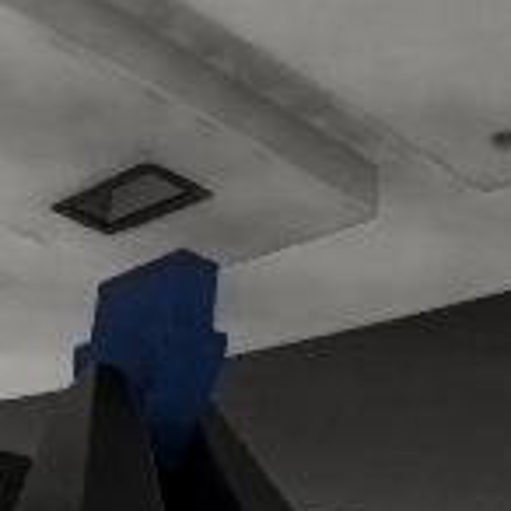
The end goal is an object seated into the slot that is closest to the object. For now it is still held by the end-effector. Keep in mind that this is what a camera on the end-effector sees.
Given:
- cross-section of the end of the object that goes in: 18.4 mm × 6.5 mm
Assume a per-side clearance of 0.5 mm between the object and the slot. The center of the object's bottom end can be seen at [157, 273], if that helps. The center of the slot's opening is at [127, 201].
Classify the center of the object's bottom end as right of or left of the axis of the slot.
Right
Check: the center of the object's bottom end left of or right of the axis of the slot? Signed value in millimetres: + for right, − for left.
6
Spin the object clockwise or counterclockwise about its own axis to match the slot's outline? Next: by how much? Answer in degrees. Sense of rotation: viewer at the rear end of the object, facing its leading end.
Clockwise, 1 degree
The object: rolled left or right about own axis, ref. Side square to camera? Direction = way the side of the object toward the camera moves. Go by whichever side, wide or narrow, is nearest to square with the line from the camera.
Right
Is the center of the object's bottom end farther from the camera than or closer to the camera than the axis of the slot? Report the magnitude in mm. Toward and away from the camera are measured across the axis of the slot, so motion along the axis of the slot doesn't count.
0 mm
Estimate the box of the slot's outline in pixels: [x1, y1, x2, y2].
[66, 172, 193, 227]
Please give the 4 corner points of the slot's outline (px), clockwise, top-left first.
[66, 209], [151, 172], [193, 193], [107, 227]
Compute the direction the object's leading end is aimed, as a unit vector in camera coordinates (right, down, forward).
[0.15, -0.85, 0.51]
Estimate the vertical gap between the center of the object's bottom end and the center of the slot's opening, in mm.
10 mm
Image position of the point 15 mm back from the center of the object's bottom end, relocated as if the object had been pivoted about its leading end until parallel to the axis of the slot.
[140, 379]
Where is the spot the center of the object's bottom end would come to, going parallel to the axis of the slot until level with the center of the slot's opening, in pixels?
[166, 207]
